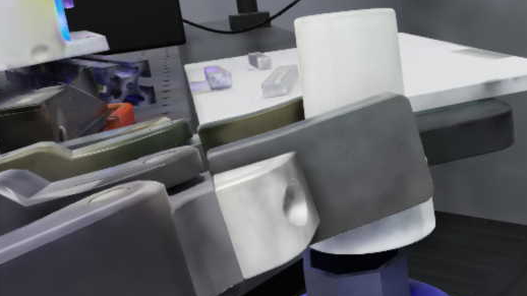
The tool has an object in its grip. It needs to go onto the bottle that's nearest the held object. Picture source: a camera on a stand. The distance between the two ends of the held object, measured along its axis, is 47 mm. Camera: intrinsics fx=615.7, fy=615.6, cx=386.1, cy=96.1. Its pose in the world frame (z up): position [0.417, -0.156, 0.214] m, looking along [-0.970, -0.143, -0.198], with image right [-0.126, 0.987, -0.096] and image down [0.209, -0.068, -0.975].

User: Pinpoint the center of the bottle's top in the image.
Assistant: (353,251)
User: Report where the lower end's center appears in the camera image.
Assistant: (369,230)
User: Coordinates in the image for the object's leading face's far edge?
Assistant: (367,212)
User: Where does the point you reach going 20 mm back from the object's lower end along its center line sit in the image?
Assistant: (359,140)
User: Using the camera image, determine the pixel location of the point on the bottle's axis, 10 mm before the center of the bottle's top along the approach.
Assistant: (348,208)
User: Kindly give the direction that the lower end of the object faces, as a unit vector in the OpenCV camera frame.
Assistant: [0.11, 0.99, 0.09]
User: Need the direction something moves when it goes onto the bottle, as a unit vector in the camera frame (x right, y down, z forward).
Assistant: [0.10, 0.98, 0.20]
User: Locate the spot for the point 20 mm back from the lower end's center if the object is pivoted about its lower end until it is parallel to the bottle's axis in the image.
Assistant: (360,142)
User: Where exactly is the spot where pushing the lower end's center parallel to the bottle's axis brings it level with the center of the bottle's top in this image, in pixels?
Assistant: (371,247)
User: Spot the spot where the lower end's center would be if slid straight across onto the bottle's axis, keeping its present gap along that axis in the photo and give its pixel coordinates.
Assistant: (351,235)
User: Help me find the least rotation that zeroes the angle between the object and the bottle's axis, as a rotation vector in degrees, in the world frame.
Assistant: [-1, 6, 0]
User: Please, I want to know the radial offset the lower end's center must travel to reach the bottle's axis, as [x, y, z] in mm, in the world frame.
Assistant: [1.8, -3.7, 0.0]
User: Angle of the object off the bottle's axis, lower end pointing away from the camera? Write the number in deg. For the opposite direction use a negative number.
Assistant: -6
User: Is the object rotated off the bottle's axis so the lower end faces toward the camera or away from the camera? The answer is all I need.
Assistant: Toward
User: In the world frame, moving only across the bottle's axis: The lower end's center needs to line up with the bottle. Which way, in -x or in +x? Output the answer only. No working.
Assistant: +x
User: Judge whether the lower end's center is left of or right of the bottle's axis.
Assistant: Right
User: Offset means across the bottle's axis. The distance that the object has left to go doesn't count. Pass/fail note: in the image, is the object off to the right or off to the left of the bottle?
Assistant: Off to the right
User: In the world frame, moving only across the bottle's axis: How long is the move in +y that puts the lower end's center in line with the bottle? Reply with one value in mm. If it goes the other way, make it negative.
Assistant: -4
